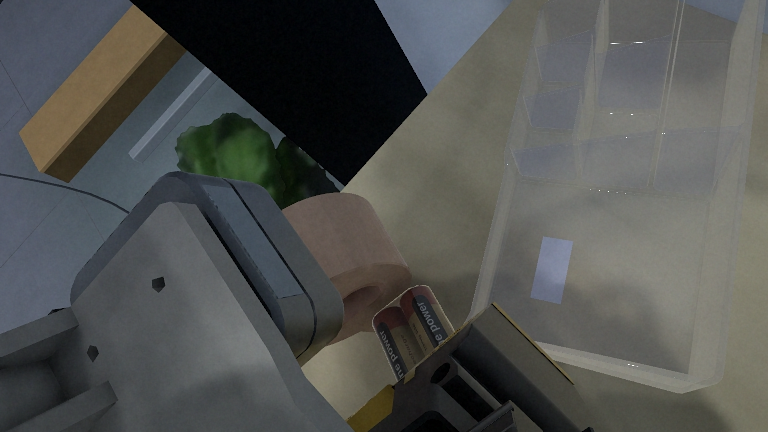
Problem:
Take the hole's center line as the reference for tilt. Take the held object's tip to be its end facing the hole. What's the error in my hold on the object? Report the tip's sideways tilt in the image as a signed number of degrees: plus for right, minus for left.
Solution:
3°
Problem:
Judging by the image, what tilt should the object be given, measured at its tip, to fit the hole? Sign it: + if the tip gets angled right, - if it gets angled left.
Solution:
-3°
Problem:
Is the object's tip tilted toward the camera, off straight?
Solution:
No.
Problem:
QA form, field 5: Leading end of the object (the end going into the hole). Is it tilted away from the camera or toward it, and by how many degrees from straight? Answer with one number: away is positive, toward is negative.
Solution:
11°
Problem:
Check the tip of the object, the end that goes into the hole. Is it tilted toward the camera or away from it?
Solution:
Away from it
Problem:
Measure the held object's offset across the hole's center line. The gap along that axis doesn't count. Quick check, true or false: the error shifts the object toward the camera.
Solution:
False
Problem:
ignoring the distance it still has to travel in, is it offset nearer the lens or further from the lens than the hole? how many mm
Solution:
further from the lens, 10 mm
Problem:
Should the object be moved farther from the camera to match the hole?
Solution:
No
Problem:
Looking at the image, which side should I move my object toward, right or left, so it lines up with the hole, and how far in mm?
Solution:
Left, 21 mm
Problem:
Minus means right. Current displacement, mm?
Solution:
-21 mm
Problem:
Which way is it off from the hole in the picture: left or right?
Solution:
Right
